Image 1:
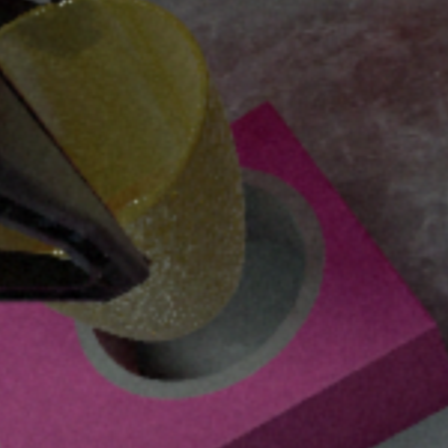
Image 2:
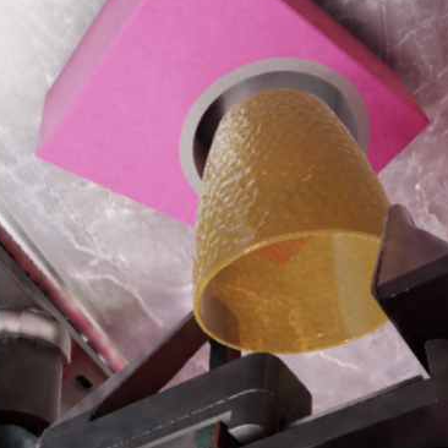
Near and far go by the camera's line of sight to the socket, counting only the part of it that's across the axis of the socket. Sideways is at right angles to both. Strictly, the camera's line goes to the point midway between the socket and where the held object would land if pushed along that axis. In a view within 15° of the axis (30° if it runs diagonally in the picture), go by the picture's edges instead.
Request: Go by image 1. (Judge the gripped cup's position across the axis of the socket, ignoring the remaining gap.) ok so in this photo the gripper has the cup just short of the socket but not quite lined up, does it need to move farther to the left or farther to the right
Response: farther to the right
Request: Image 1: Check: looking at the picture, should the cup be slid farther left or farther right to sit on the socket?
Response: Farther right
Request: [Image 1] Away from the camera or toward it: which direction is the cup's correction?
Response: Toward the camera.
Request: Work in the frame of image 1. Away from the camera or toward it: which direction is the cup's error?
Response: Away from the camera.
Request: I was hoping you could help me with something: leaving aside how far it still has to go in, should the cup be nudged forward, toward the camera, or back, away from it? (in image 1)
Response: forward
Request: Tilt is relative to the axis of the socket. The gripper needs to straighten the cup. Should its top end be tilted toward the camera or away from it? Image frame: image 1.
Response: away
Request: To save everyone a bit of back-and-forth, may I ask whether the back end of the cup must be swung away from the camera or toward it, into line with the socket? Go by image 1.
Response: Away
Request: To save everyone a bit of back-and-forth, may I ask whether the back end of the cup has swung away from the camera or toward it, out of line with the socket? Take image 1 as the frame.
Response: Toward
